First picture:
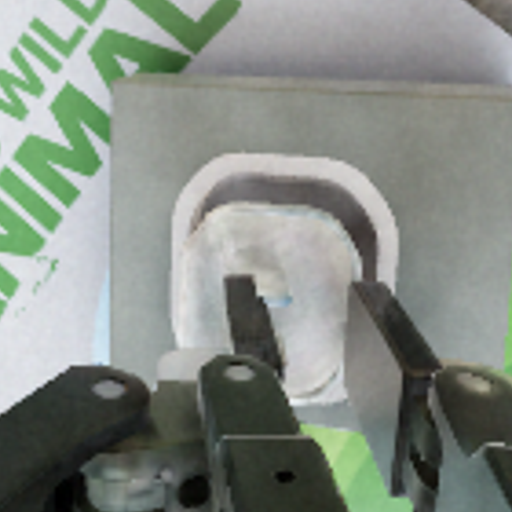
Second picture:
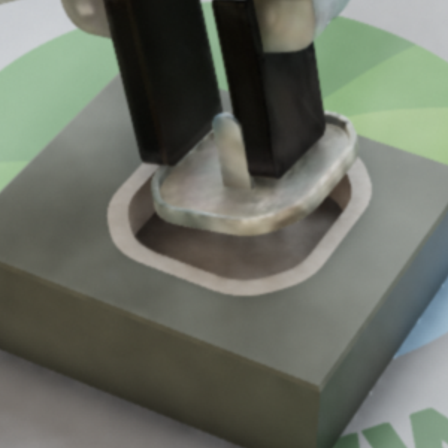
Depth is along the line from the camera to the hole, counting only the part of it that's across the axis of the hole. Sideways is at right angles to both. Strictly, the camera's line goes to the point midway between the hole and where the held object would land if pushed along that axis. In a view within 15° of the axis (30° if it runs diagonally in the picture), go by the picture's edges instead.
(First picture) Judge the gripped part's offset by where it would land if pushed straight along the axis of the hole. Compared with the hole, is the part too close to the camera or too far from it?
Too far
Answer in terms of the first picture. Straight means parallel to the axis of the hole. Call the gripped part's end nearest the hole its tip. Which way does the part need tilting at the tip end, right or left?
Right
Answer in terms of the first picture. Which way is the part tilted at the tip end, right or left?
Left
